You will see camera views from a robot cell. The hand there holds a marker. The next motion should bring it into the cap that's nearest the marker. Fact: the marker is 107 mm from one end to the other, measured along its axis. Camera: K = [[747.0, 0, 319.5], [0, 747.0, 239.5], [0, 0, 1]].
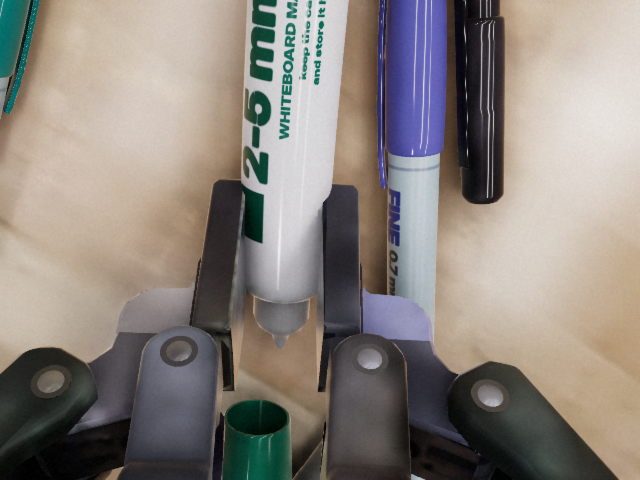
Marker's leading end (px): [279, 347]
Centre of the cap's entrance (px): [257, 417]
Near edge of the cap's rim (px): [255, 435]
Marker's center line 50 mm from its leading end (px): [293, 124]
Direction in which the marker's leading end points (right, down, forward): [-0.07, 0.90, 0.42]
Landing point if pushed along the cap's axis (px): [274, 425]
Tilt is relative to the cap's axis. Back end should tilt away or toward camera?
away
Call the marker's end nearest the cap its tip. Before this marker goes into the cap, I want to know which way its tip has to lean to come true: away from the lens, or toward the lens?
Toward the lens
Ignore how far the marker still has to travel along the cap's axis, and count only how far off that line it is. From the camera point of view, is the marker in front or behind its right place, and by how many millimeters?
In front, 3.0 mm
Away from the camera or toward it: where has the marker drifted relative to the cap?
Toward it
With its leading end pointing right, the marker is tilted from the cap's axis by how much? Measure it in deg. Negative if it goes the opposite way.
1
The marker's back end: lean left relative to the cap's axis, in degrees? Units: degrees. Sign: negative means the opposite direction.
1
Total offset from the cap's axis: 0.0050 m
